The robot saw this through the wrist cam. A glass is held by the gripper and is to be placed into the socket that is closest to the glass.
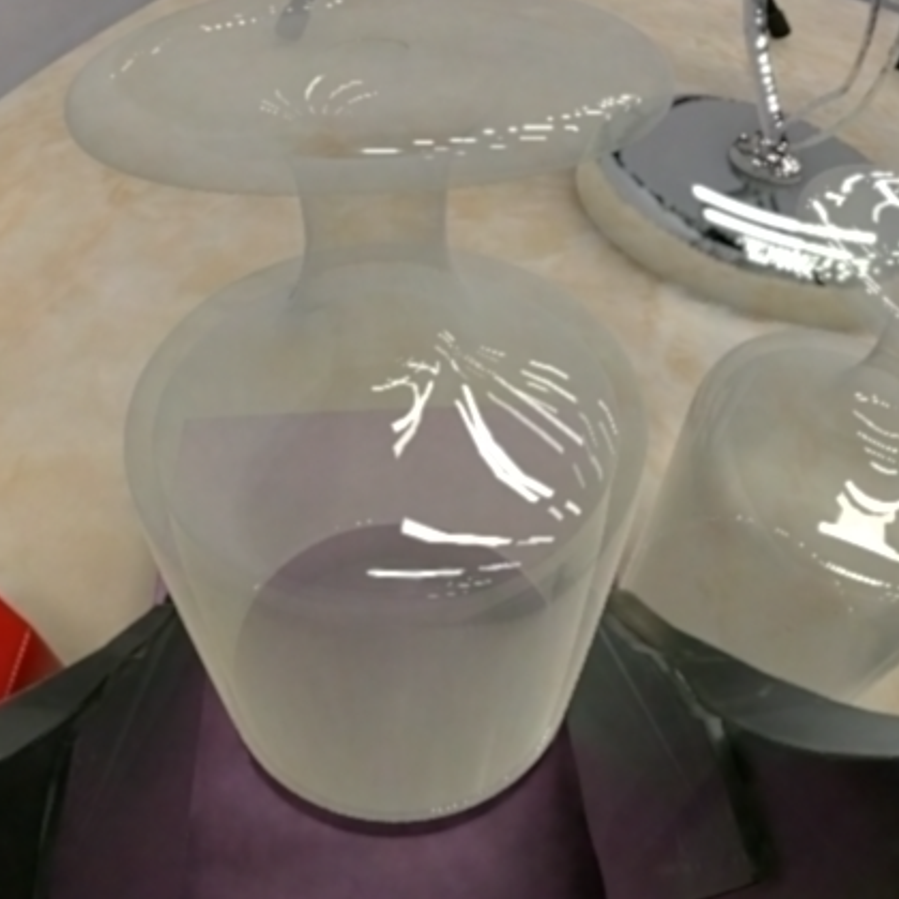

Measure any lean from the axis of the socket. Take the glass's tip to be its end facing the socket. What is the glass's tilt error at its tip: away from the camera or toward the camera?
The tip is off by 4° toward the camera.

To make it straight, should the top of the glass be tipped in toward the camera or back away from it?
It should be tipped 4 degrees in toward the camera.

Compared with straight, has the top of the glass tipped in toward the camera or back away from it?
It has tipped 4 degrees back away from the camera.

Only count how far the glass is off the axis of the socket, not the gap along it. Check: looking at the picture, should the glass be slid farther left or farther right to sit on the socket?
Farther left

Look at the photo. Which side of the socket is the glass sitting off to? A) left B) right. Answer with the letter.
B

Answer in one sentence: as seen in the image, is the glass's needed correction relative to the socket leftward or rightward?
Its needed correction is leftward.
